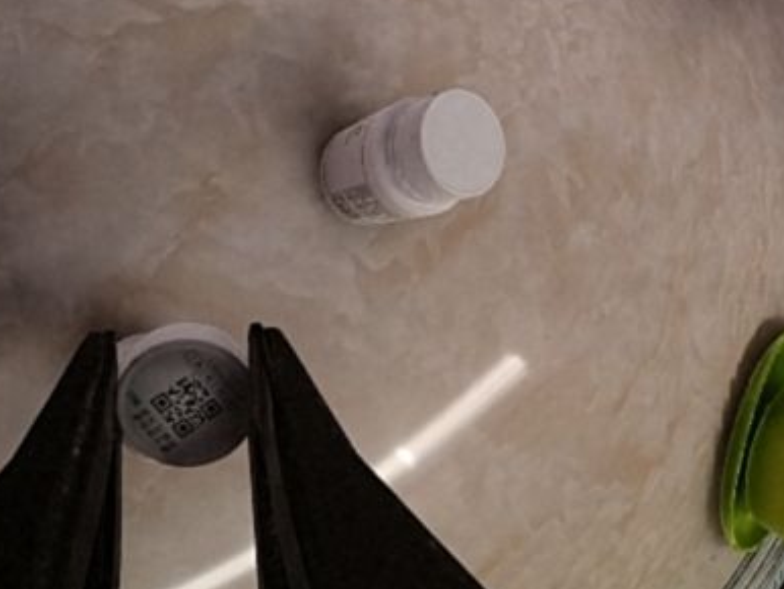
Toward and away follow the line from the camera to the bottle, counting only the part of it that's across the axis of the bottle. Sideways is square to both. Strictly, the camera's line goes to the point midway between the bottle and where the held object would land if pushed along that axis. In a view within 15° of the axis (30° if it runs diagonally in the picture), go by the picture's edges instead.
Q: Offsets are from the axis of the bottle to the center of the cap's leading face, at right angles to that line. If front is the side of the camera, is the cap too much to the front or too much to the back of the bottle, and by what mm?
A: Too much to the front, 10 mm.
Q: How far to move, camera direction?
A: 10 mm away from the camera.
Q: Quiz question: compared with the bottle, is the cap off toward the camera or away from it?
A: Toward it
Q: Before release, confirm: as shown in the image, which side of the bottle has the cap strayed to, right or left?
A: Right
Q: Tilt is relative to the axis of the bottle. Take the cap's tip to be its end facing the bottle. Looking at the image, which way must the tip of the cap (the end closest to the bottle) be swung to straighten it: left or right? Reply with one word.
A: left
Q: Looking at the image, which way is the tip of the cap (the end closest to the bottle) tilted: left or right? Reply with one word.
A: right
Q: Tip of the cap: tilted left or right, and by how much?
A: Right by 11.6°
